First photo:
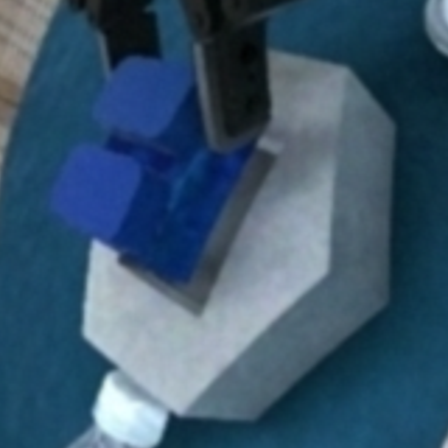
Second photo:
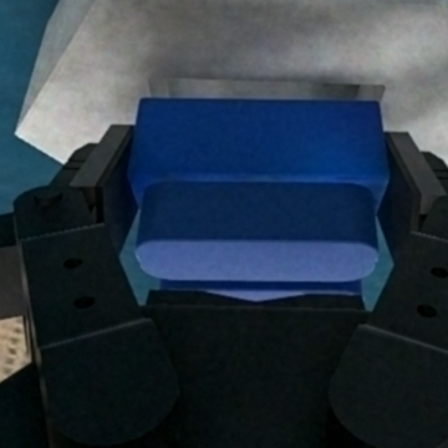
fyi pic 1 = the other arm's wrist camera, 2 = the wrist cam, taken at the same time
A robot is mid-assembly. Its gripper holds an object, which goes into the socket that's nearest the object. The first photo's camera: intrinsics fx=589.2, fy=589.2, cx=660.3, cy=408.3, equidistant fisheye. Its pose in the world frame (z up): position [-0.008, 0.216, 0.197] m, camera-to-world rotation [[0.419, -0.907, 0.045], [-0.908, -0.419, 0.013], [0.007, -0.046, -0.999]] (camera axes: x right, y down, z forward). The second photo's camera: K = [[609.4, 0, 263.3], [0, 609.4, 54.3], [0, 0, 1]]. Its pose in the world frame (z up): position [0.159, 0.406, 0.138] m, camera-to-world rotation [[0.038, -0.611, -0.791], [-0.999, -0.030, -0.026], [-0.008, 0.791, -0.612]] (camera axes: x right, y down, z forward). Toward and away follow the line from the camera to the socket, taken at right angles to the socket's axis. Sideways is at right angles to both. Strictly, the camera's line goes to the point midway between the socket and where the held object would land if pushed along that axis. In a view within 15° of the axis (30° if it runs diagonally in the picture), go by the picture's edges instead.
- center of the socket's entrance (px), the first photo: (190, 205)
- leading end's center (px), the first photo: (181, 180)
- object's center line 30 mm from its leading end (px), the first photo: (126, 147)
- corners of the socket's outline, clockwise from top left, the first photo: (189, 111), (285, 143), (200, 319), (115, 262)
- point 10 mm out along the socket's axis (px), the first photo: (172, 196)
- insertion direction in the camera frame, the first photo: [-0.01, 0.05, 1.00]
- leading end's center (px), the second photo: (259, 157)
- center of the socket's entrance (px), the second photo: (263, 142)
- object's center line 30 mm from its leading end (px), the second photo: (257, 260)
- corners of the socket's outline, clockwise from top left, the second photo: (147, 77), (387, 84), (350, 191), (168, 186)
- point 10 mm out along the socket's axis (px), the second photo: (262, 172)
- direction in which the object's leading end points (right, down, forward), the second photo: [0.01, -0.78, 0.63]
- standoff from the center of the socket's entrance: 9 mm
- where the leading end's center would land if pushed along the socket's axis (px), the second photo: (260, 131)
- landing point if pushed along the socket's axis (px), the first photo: (196, 188)
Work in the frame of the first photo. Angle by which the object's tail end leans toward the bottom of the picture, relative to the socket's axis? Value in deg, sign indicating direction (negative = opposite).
-1
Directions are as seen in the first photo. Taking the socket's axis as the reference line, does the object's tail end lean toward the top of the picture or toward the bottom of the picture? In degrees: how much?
up, 1°
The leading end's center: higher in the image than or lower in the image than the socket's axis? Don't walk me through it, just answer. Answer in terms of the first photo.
higher
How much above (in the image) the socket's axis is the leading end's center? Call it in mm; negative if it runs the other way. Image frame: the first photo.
+6
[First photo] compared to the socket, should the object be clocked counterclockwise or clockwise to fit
clockwise
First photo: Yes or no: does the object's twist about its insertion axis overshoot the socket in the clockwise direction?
No
